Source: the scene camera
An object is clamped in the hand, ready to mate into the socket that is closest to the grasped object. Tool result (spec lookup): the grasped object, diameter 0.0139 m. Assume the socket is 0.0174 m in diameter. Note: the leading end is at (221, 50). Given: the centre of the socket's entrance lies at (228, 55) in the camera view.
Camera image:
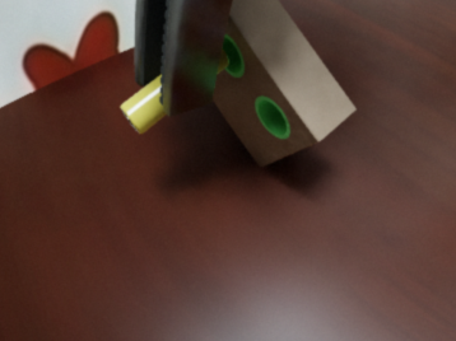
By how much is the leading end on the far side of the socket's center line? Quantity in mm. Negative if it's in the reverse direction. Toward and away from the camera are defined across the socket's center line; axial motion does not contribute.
0.8
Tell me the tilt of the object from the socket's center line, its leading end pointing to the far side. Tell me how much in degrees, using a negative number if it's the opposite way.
-6.1
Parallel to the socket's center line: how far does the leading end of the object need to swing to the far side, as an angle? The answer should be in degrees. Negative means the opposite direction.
6.1
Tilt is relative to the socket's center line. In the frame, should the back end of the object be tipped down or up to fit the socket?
up
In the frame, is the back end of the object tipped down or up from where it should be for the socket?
down
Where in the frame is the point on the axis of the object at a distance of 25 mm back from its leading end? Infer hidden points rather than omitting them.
(176, 84)
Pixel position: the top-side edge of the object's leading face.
(213, 38)
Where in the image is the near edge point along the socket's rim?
(237, 51)
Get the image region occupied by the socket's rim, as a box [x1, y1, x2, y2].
[217, 36, 241, 73]
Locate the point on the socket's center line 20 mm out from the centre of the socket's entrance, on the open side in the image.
(191, 75)
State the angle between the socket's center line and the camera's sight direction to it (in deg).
62.1
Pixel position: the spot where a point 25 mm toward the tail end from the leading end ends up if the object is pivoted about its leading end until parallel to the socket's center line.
(173, 75)
